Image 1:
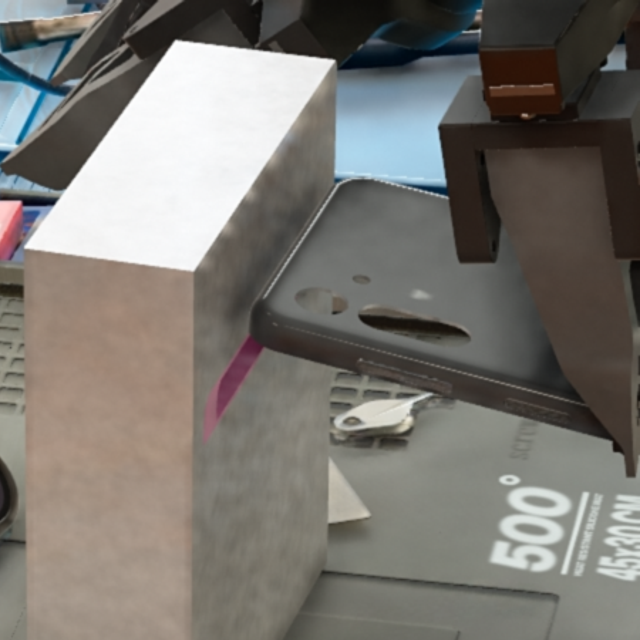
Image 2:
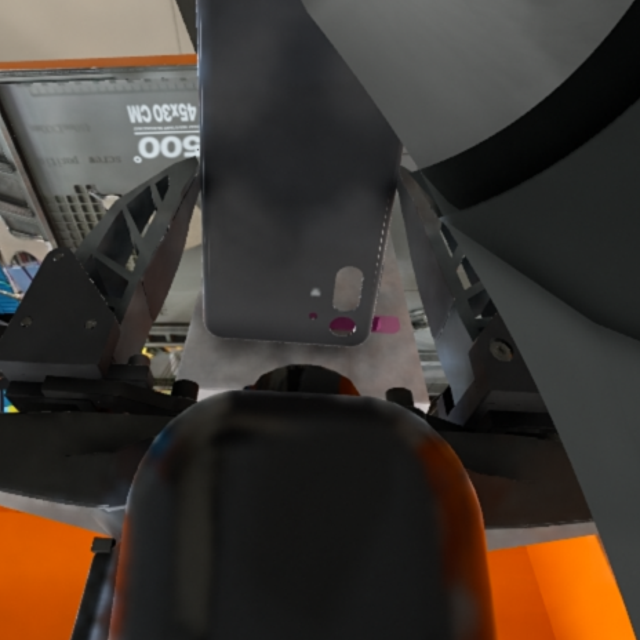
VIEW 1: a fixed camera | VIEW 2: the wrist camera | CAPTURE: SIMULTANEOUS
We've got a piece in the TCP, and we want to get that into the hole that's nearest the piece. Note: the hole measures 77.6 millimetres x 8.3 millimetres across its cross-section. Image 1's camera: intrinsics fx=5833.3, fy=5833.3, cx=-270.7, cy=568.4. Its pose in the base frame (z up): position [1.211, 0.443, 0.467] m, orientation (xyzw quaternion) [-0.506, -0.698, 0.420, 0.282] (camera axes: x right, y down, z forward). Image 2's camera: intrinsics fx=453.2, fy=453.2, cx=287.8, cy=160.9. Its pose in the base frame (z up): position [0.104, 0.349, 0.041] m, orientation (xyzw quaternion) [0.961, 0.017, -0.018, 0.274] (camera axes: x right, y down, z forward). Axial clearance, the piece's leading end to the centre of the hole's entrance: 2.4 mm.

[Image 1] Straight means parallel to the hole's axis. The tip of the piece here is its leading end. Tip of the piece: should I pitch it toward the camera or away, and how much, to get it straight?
Away, 3.2°
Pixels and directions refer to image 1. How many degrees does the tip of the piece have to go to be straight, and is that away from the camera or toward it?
3.2°, away from the camera
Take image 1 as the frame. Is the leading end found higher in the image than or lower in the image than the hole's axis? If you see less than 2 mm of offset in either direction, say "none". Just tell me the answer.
Higher
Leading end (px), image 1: (289,251)
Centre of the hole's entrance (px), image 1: (267,323)
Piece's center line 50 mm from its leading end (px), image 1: (511,309)
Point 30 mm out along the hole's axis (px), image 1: (402,342)
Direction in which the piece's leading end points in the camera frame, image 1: [-0.93, -0.26, 0.26]
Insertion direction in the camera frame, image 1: [-0.93, -0.15, 0.32]
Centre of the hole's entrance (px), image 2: (302,319)
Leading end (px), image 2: (285,339)
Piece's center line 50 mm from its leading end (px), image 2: (292,250)
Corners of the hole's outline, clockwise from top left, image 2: (225,307), (379,317), (381,331), (222,321)
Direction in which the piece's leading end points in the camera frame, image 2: [-0.06, 0.91, 0.41]
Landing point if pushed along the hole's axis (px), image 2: (285,343)
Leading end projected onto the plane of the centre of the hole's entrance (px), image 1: (278,250)
